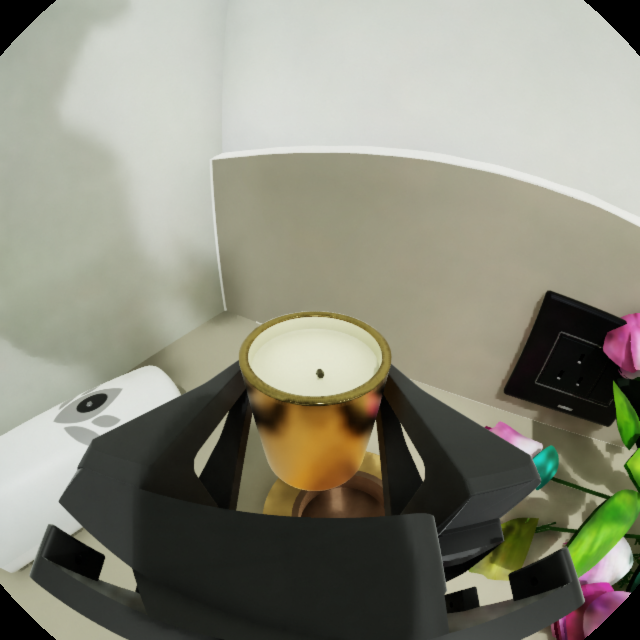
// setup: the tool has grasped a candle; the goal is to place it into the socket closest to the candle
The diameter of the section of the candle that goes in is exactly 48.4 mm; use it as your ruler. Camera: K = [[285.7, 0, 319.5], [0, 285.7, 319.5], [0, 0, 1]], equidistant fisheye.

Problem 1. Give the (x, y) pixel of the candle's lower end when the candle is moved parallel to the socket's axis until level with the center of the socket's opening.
(314, 475)
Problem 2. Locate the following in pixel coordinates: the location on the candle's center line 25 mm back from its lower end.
(315, 418)
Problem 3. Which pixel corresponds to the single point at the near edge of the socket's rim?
(342, 560)
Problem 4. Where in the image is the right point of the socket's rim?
(396, 518)
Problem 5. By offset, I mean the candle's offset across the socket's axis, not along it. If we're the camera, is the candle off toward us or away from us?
away from us
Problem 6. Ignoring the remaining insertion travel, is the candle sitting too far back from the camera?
Yes.
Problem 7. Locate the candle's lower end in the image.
(315, 450)
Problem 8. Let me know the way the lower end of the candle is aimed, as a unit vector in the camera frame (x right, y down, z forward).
[-0.01, 0.86, 0.51]
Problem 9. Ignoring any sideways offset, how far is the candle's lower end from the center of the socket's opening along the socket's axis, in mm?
27.4 mm
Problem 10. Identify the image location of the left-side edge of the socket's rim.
(299, 509)
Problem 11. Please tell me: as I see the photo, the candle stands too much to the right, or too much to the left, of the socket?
Too much to the left
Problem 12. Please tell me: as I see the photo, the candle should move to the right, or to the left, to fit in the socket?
To the right
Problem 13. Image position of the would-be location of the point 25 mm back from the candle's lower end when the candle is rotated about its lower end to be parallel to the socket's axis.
(315, 419)
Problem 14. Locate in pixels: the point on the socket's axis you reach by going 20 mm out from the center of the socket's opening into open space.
(352, 501)
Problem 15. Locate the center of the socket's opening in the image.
(348, 515)
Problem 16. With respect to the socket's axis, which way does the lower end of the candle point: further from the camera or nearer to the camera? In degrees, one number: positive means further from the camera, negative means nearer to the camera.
-1
